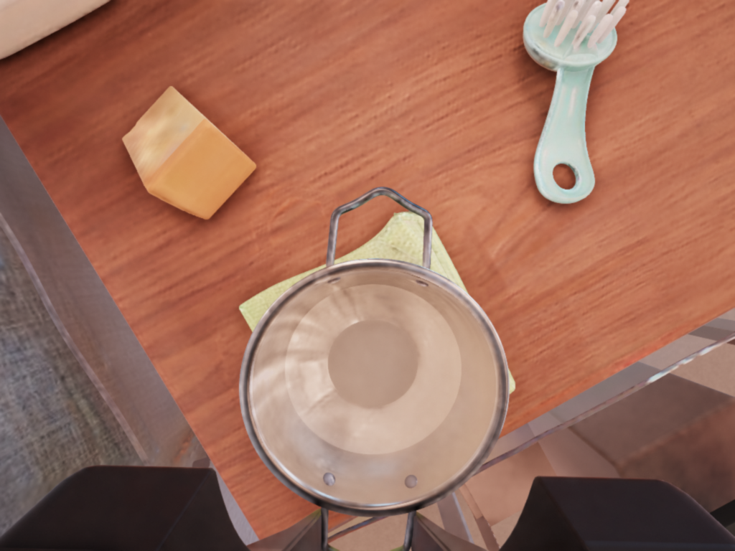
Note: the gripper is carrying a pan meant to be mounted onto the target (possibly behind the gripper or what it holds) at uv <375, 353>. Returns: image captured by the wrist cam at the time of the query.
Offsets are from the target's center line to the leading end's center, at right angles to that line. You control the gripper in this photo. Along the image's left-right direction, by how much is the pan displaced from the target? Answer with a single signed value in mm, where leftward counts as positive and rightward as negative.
+1.1 mm
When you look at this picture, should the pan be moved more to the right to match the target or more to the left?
right
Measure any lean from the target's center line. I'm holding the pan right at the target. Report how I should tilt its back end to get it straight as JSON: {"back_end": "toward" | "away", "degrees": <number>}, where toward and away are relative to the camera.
{"back_end": "toward", "degrees": 3}
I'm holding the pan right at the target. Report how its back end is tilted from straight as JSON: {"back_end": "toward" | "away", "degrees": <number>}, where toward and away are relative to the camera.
{"back_end": "away", "degrees": 3}
